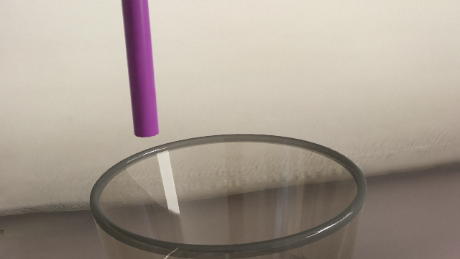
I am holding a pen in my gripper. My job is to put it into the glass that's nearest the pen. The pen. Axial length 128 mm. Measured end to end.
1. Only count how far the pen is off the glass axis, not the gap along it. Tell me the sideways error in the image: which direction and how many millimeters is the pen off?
Left, 25.3 mm

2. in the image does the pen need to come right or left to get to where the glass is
right

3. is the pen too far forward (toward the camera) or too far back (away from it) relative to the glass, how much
too far back, 15.8 mm

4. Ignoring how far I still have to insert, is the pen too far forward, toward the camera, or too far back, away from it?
It's too far back.

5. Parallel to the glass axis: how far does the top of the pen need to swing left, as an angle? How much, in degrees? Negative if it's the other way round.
1
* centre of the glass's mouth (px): [227, 179]
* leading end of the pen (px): [146, 133]
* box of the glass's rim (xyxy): [98, 135, 358, 243]
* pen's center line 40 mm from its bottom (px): [136, 14]
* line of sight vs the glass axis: 66°
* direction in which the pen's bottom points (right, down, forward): [0.04, 0.94, 0.33]
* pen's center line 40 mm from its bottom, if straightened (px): [134, 14]
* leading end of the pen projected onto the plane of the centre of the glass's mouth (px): [150, 167]
